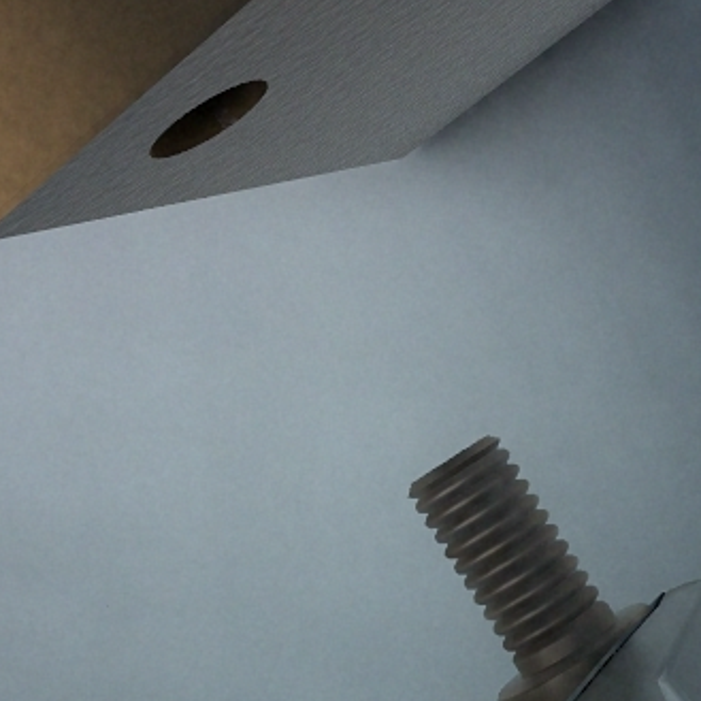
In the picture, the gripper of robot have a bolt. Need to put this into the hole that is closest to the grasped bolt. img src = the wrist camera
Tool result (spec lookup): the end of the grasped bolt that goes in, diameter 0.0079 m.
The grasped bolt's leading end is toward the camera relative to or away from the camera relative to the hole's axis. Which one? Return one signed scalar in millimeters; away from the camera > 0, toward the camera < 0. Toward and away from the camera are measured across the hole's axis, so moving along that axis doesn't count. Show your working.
Leading end at x=448, y=459, hole at x=209, y=119
Gap along the axis ≈ 31.2 mm
Pushed straight in, it lands at x=224, y=100
Its miss has a component of 8.7 px toward the camera
Scale that way ≈ 3.48 px/mm
Offset = 8.7 / 3.48 = 2.5 mm
Answer: -2.5

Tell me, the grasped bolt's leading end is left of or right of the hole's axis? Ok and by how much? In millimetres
1.7 mm right
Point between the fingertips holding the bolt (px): x=648, y=698
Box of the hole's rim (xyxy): [149, 79, 268, 159]
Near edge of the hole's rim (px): x=198, y=104
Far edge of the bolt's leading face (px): x=449, y=460
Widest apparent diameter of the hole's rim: 138 px
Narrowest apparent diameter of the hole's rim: 35 px
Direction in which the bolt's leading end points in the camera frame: [-0.54, -0.84, 0.09]
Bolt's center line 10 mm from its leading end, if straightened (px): x=522, y=578
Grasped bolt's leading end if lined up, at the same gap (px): x=429, y=472
